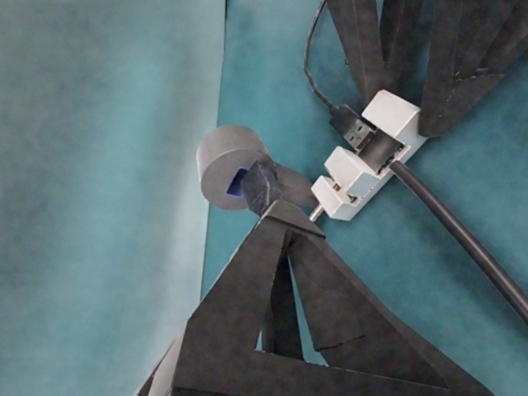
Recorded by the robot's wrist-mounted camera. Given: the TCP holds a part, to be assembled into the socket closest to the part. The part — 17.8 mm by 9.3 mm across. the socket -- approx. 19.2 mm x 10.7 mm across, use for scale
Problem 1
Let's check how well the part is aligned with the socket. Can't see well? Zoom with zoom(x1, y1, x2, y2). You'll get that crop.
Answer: zoom(220, 110, 330, 220)
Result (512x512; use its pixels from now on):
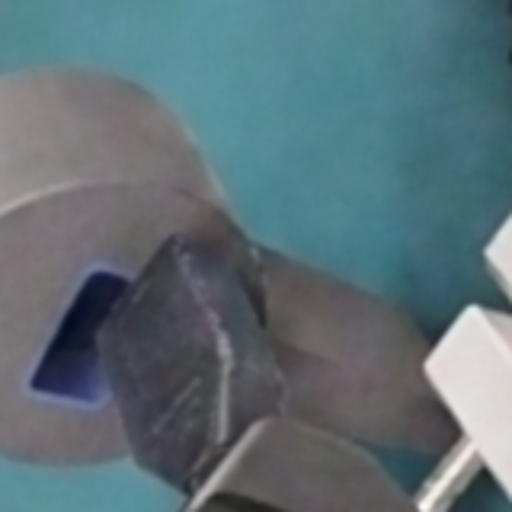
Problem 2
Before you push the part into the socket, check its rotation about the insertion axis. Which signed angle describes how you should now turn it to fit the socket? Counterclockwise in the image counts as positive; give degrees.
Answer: +7°
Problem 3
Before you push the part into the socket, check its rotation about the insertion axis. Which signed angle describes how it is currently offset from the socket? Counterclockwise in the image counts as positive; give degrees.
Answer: -7°
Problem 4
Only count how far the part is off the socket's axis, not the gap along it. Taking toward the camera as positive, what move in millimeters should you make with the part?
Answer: -4 mm
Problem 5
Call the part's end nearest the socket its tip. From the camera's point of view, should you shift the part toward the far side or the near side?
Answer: The far side
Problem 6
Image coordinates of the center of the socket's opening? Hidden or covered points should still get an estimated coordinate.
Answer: [96, 340]
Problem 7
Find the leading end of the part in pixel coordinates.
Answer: [160, 296]
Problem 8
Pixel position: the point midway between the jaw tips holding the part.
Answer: [239, 491]
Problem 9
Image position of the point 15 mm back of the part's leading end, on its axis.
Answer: [191, 376]
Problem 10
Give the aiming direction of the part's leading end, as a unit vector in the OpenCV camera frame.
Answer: [-0.26, -0.66, 0.71]
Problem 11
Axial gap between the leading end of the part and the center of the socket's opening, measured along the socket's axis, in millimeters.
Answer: 2 mm
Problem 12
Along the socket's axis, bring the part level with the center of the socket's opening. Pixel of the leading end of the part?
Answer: [157, 289]
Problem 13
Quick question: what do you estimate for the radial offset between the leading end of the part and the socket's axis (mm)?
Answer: 10 mm
